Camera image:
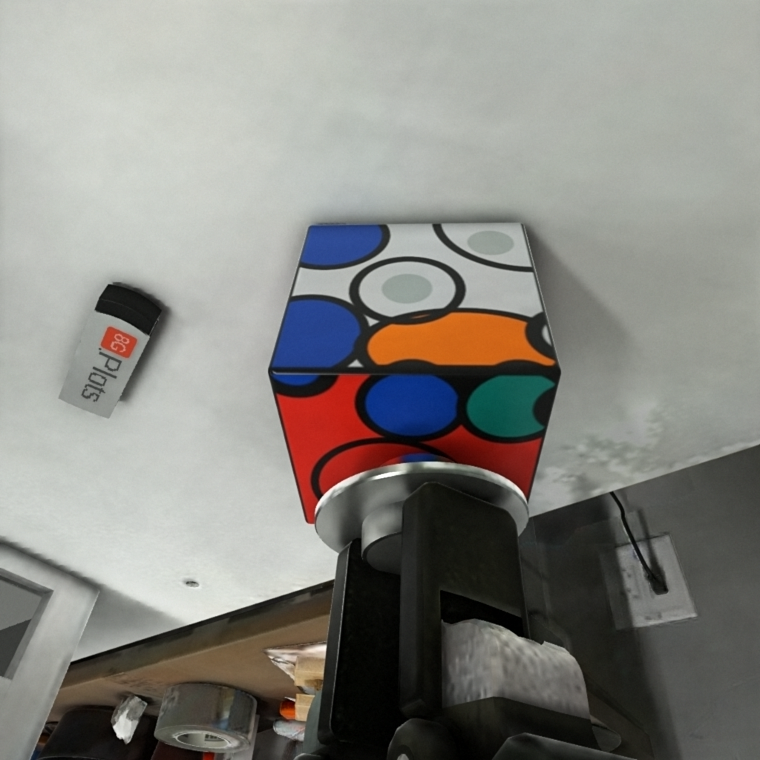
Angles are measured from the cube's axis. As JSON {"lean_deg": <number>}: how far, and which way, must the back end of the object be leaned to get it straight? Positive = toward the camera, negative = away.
{"lean_deg": 5}

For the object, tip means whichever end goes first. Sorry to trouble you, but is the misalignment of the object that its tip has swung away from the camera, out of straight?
No

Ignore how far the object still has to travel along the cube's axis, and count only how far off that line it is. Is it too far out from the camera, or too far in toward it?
Too far out from the camera, 0.9 mm.

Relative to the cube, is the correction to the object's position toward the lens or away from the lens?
Toward the lens

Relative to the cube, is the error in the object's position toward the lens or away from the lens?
Away from the lens

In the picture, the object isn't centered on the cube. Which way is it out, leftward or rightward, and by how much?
Rightward, 1.3 mm

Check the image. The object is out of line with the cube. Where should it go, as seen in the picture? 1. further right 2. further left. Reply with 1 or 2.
2

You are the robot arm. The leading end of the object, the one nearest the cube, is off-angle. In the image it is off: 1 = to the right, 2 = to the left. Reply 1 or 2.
2

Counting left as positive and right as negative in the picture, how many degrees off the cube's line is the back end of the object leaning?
-4°

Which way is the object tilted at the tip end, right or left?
Left
